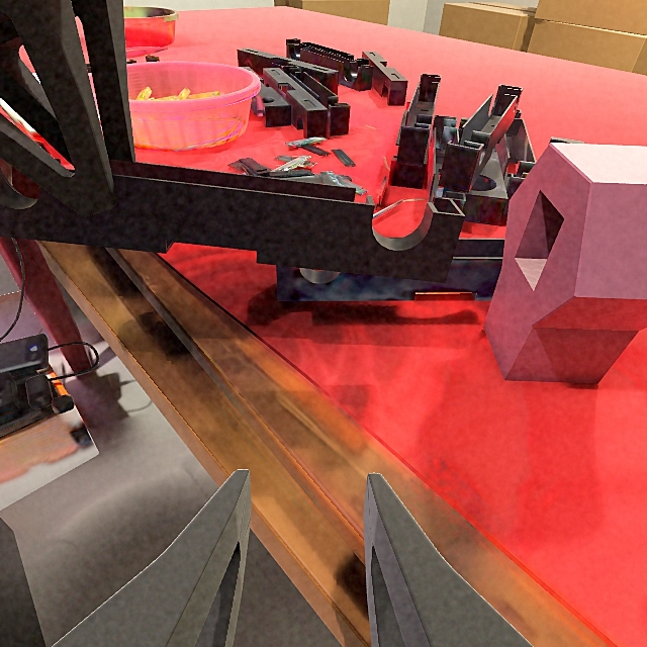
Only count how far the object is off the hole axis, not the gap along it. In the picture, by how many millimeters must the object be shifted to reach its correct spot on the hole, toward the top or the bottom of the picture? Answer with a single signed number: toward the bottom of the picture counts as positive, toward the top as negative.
-1.4 mm
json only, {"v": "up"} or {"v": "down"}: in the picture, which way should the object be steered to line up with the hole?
{"v": "up"}
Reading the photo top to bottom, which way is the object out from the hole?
Toward the bottom
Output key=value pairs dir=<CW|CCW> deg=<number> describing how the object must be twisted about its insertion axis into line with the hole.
dir=CW deg=8
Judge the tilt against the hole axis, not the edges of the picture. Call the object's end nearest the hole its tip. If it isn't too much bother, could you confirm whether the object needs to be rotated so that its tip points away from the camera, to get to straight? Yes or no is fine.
No
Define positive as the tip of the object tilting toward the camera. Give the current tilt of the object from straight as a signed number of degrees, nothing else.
-3
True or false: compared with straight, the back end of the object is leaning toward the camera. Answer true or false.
true
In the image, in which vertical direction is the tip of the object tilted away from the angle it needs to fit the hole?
Down
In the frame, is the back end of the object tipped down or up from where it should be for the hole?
up
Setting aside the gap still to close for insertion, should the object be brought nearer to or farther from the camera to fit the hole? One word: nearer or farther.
nearer
